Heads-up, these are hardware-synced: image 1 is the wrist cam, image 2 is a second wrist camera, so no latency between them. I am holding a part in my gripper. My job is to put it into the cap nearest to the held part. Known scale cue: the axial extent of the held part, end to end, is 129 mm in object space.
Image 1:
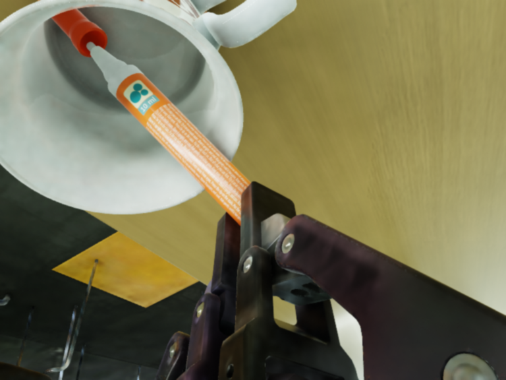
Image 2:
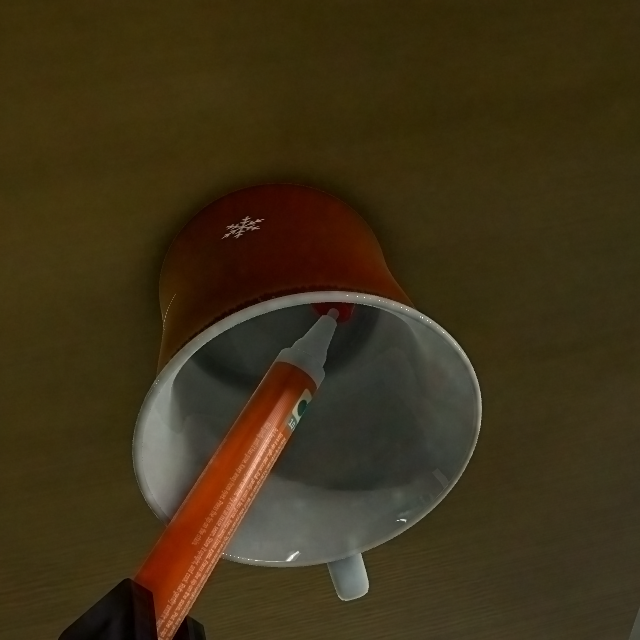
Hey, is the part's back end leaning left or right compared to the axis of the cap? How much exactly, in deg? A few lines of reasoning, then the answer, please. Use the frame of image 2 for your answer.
Leading end at [335, 310]
50 mm back along its center line: [263, 428]
If it were straight, that would be at [273, 432]
The difference has a component of 10.8 px left
At about 3.33 px/mm, that's 10.8 / 3.33 = 3.2 mm
Its back end leans asin(3.2 / 50) = 4° that way, so its leading end points right
=> 4° left
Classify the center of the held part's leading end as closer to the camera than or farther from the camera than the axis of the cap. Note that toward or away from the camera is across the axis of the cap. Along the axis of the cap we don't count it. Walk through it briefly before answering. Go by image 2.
Image 2: leading end at [335, 310], cap at [330, 308]
Image 1: leading end at [89, 44], cap at [92, 43]
Let g be the gap along the axis, d the offset away from image 2's camera, and s the offset to the right in image 2
s ≈ 1.8 mm
In image 2 it looks -0.1 mm out along the axis: 0.82 g + 0.57 d = -0.1
In image 1 it looks -1.7 mm across the axis (right is positive): 0.94 d + 0.33 s = -1.7
Solving: g = 1.6 mm, d = -2.4 mm
=> closer
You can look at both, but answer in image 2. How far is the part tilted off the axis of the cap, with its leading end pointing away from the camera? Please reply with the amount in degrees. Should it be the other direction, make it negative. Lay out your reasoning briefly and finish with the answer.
Leading end at [335, 310]
50 mm back along its center line: [263, 428]
If it were straight, that would be at [273, 432]
The difference has a component of 1.5 px farther from the camera
At about 1.2 px/mm, that's 1.5 / 1.2 = 1.2 mm
Its back end leans asin(1.2 / 50) = 1° that way, so its leading end points closer to the camera
=> -1
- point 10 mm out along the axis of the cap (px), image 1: [105, 56]
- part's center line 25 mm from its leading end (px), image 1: [124, 80]
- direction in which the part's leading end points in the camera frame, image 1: [-0.70, -0.70, 0.12]
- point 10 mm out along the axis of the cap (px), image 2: [319, 329]
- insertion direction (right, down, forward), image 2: [0.39, -0.74, 0.55]
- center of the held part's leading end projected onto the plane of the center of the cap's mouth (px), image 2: [337, 307]
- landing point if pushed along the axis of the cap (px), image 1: [86, 42]
